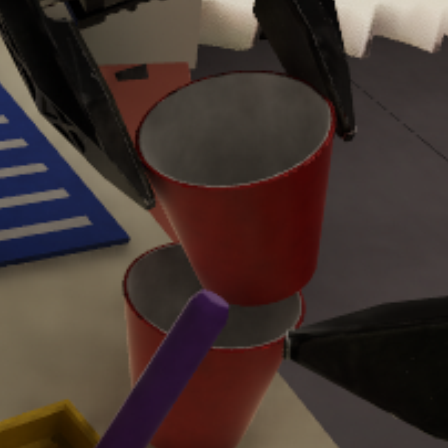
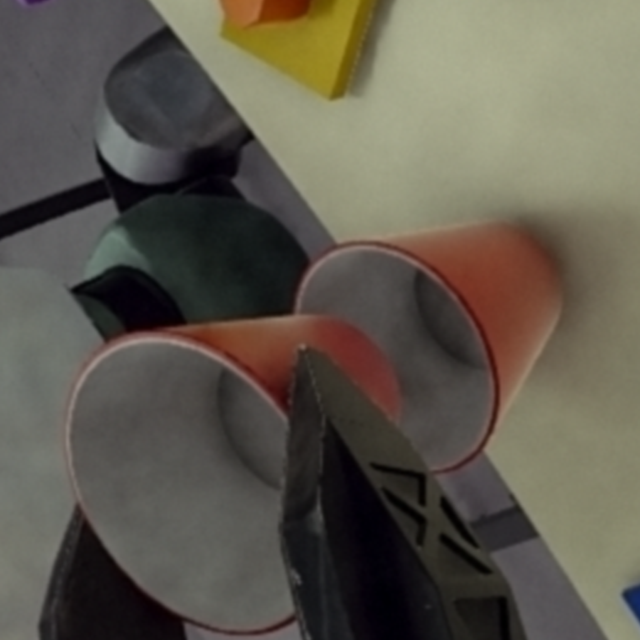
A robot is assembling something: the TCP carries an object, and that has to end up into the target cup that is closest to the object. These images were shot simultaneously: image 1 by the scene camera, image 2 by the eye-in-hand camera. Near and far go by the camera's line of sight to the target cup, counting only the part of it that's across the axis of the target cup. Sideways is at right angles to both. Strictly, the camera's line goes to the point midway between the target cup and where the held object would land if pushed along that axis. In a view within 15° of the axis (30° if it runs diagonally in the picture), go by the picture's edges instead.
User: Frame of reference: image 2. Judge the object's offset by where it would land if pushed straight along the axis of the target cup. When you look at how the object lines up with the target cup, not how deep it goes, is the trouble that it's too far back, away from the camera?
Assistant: Yes
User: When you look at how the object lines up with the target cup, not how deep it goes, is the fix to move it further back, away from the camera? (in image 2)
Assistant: No
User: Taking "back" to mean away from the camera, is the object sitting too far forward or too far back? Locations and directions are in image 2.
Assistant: too far back
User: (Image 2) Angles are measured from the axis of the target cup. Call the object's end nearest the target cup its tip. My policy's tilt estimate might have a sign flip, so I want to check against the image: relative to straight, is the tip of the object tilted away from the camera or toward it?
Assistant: The tip is tilted away from the camera.
